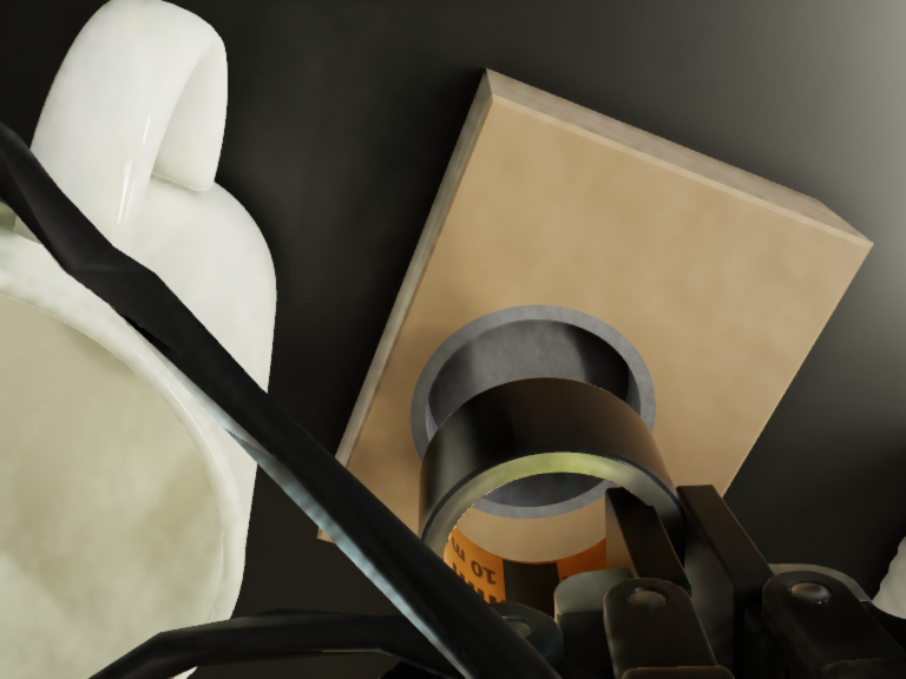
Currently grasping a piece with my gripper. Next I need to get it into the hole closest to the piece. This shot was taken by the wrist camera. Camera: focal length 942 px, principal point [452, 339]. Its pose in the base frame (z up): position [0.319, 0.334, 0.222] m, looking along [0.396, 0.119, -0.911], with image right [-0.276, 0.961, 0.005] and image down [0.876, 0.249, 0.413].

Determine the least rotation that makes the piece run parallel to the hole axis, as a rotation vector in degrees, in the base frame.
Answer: [0, -1, 0]
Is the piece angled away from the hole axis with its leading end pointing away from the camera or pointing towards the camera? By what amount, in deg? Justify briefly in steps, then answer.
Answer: Leading end at [539, 482]
20 mm back along its center line: [549, 546]
If it were straight, that would be at [549, 545]
The difference has a component of 0.8 px away from the camera
At about 4.65 px/mm, that's 0.8 / 4.65 = 0.2 mm
Its back end leans asin(0.2 / 20) = 1° that way, so its leading end points towards the camera
Final answer: Towards, 1 deg
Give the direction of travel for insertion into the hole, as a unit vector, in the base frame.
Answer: [0.00, 0.00, -1.00]
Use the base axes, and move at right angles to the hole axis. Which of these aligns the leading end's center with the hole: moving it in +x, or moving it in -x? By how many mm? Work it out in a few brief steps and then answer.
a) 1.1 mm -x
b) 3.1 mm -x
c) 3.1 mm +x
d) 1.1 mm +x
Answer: Move right ≈ 0.8 mm, along [-0.44, 0.90, 0.00]
Move away from the camera ≈ 3.8 mm, along [0.90, 0.44, 0.00]
x: 0.8 × -0.44 + 3.8 × 0.9 = 3.1 mm
Final answer: c
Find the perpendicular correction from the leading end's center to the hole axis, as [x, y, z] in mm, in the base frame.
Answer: [3.0, 2.4, 0.0]
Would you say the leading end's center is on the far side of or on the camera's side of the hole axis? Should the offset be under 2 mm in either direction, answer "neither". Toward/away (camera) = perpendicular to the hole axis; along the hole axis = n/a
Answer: Camera's side
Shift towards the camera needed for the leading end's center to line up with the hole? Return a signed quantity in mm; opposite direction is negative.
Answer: -3.8
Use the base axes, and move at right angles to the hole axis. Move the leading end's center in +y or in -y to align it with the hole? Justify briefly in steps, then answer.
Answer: Move right ≈ 0.8 mm, along [-0.44, 0.90, 0.00]
Move away from the camera ≈ 3.8 mm, along [0.90, 0.44, 0.00]
y: 0.8 × 0.9 + 3.8 × 0.44 = 2.4 mm
Final answer: +y
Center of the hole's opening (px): [533, 418]
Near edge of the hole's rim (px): [517, 320]
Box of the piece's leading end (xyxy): [419, 375, 660, 578]
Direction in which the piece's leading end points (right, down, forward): [0.00, -0.42, 0.91]
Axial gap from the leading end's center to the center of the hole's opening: 32.2 mm
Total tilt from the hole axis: 1 deg
